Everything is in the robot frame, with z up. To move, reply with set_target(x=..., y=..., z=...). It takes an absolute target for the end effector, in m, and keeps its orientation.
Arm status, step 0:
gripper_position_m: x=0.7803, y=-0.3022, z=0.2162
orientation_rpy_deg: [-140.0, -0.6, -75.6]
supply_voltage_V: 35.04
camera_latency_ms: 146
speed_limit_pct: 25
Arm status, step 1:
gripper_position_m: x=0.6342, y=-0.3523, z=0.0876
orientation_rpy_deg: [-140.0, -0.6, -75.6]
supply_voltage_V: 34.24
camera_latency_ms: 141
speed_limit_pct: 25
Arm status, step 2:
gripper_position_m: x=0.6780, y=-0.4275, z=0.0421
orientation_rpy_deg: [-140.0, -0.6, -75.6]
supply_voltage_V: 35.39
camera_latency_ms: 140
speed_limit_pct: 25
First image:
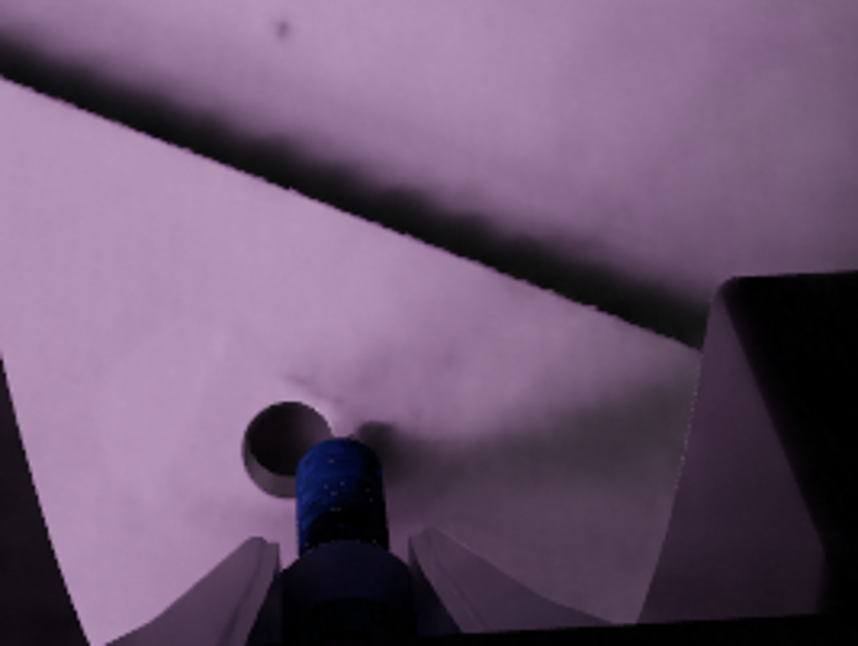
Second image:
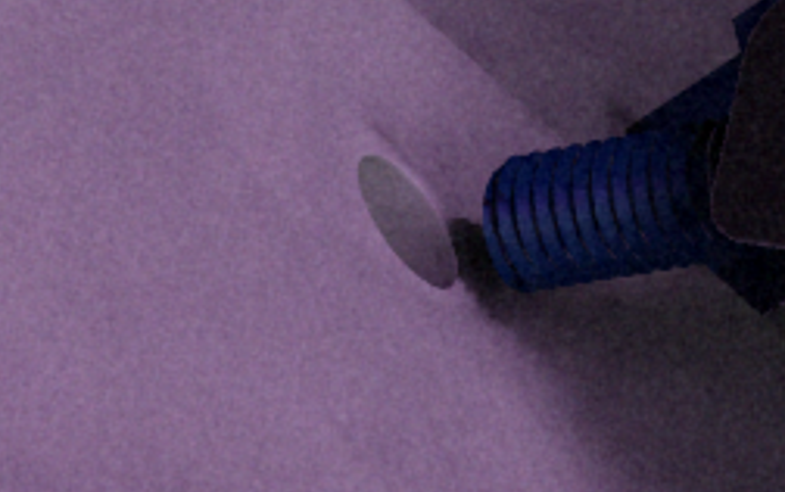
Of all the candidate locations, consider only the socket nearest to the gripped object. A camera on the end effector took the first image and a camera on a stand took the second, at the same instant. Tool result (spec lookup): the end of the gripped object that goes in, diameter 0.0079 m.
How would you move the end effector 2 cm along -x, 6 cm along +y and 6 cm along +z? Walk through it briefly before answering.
Now at x=0.6780, y=-0.4275, z=0.0421
Move by x=-0.0200, y=0.0600, z=0.0600
x: 0.6780 - 0.0200 = 0.6580
y: -0.4275 + 0.0600 = -0.3675
z: 0.0421 + 0.0600 = 0.1021
Answer: set_target(x=0.6580, y=-0.3675, z=0.1021)
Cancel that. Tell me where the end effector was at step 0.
x=0.7803, y=-0.3022, z=0.2162
